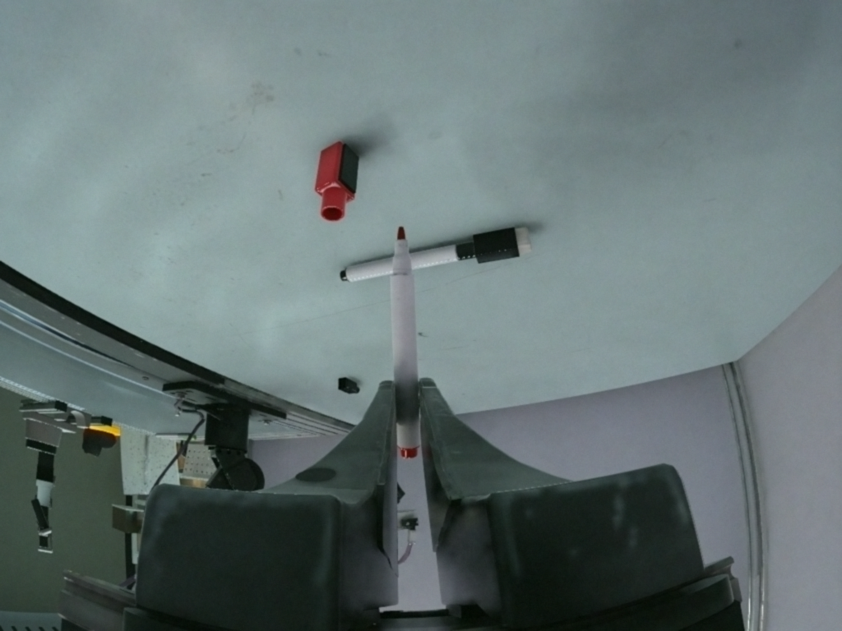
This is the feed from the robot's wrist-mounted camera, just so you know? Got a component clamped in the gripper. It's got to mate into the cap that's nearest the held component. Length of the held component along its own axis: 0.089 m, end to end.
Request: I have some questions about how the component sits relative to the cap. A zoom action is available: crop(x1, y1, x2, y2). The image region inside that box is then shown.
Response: crop(230, 160, 490, 420)
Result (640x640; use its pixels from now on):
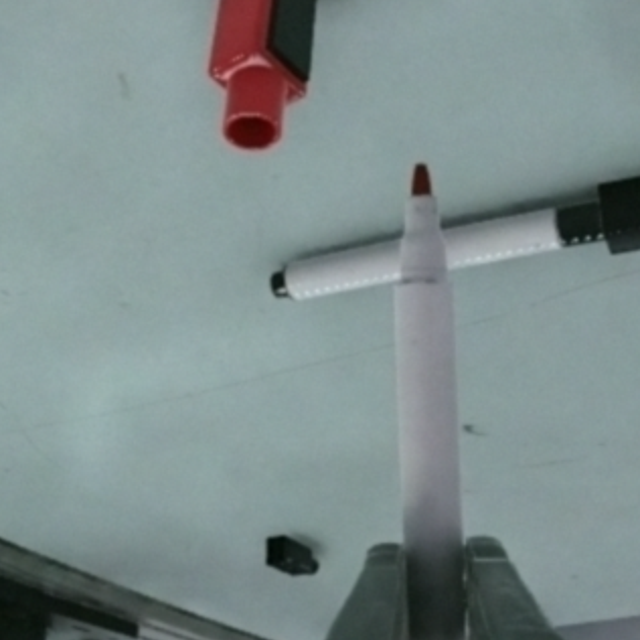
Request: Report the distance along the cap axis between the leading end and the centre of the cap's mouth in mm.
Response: 4 mm
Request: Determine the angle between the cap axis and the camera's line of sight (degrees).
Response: 49.6
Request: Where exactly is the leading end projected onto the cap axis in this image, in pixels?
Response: (249,150)
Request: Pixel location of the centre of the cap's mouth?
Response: (251,132)
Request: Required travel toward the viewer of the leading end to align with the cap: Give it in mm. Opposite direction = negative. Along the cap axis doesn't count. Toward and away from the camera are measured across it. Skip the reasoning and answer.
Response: 2
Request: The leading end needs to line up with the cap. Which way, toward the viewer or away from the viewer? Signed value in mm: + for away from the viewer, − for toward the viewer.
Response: -2
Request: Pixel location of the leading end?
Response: (420,163)
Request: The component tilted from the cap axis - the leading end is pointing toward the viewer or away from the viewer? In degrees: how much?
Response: 30.1° toward
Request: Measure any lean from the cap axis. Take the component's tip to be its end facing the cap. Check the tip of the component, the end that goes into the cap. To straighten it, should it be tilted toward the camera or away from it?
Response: Away from it
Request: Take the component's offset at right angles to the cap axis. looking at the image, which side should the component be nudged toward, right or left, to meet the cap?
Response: left
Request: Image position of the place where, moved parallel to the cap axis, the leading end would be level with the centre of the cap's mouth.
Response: (420,144)
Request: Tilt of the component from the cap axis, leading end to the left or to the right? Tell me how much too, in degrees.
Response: 3.4° left
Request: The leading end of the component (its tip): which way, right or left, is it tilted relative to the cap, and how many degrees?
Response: Left, 3.4°
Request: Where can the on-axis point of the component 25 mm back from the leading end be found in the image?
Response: (426,328)
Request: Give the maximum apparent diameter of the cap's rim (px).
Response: 49
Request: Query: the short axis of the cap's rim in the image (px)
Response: 32
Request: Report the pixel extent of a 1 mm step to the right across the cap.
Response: 6.6
